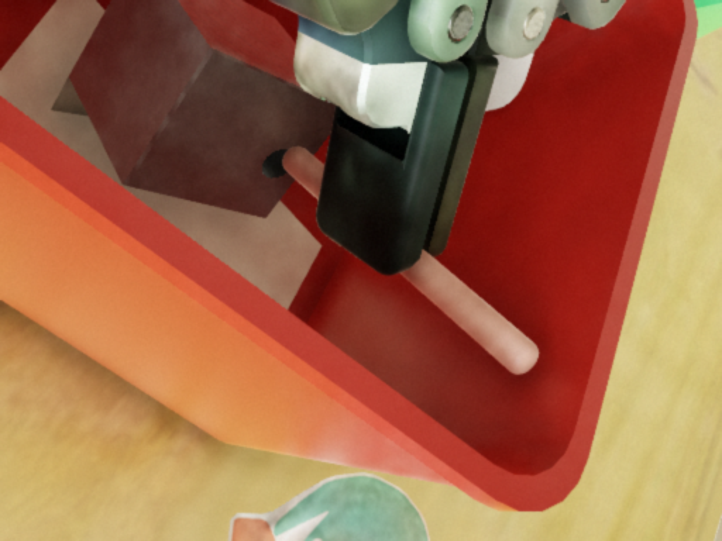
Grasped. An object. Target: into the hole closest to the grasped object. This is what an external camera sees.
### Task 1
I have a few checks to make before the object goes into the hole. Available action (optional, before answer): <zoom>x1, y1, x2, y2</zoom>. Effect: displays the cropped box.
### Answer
<zoom>210, 100, 360, 250</zoom>
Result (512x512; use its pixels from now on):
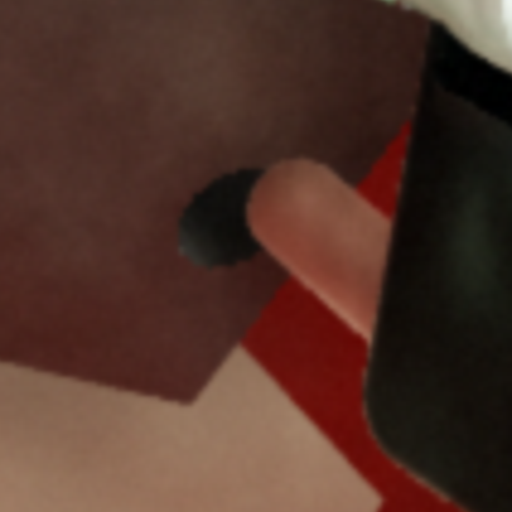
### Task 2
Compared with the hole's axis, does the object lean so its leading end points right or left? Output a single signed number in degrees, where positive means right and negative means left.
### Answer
-11
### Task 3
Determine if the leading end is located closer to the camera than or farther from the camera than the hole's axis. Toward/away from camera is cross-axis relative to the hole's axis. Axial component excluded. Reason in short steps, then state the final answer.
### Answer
Leading end at (275, 190), hole at (235, 218)
Gap along the axis ≈ 2.2 mm
Pushed straight in, it lands at (259, 166)
Its miss has a component of 29.4 px closer to the camera
Scale that way ≈ 11.11 px/mm
Offset = 29.4 / 11.11 = 2.6 mm
So: Closer
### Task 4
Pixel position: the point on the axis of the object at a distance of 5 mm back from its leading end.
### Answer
(325, 233)
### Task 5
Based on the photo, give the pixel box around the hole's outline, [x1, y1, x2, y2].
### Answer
[176, 168, 292, 267]
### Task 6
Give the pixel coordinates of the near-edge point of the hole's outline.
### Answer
(209, 183)
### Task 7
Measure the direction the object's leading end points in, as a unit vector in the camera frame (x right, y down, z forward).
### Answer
[-0.63, -0.59, 0.51]
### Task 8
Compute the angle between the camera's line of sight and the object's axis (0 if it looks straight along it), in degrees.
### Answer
50
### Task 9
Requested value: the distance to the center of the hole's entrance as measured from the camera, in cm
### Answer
15.6 cm
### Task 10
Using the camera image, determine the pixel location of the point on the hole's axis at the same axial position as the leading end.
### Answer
(251, 242)
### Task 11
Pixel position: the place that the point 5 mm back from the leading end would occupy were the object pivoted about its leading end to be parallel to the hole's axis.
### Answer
(312, 243)
